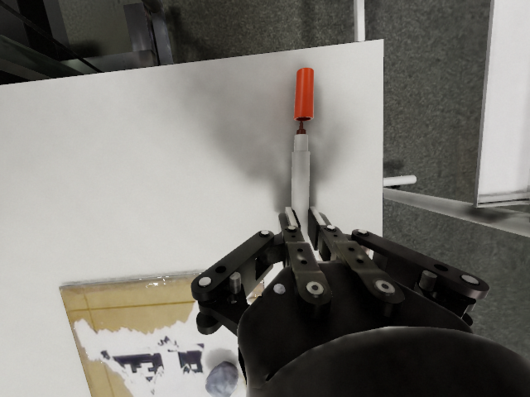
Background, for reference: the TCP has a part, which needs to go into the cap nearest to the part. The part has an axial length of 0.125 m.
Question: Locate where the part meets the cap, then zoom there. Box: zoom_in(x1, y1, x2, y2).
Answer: zoom_in(250, 90, 350, 190)
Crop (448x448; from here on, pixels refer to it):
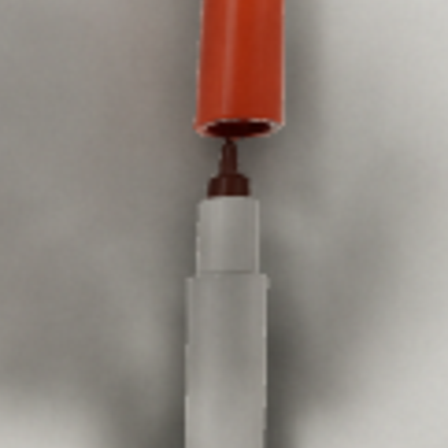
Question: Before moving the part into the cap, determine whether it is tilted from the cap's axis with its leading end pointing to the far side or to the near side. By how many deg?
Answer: 3° to the far side
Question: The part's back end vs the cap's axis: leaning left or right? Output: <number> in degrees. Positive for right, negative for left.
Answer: 1
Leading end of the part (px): [229, 135]
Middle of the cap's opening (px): [238, 129]
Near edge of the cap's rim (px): [238, 121]
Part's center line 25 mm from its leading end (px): [227, 271]
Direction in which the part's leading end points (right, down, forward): [-0.01, -0.99, -0.12]
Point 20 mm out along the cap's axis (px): [234, 239]
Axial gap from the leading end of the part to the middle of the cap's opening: 0.001 m
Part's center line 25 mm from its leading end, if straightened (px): [224, 272]
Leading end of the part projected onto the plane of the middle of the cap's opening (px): [229, 129]
